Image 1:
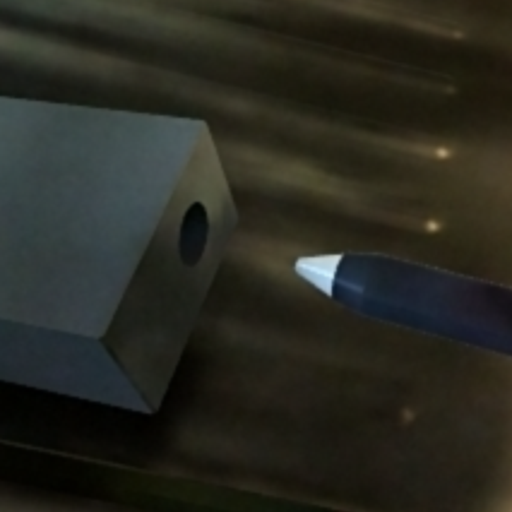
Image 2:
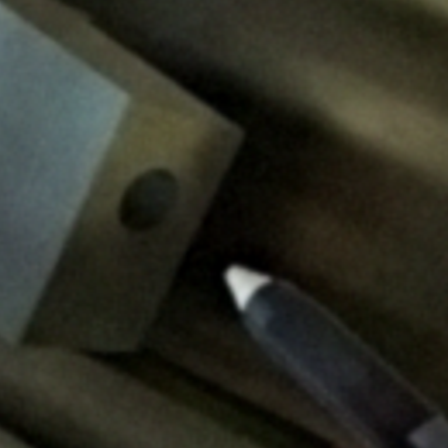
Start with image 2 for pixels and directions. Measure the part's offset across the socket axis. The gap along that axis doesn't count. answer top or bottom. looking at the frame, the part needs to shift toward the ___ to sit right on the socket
top

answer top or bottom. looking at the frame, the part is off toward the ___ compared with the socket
bottom

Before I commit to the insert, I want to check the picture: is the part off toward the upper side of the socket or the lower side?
It's off toward the lower side in the picture.

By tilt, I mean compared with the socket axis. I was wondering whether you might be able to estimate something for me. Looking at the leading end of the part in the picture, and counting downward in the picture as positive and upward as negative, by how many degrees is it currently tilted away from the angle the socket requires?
-4°

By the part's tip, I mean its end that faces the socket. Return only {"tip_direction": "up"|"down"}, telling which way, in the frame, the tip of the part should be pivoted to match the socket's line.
{"tip_direction": "down"}

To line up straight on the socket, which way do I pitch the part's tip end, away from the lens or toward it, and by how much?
Away from the lens, 4°

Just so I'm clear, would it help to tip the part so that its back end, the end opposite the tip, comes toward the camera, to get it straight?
Yes

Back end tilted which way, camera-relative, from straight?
Away from the camera.

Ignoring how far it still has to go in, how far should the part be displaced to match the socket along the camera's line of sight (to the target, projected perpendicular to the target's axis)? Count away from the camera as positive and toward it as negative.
-2 mm

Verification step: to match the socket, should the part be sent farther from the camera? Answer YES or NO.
NO

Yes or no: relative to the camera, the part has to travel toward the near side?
Yes
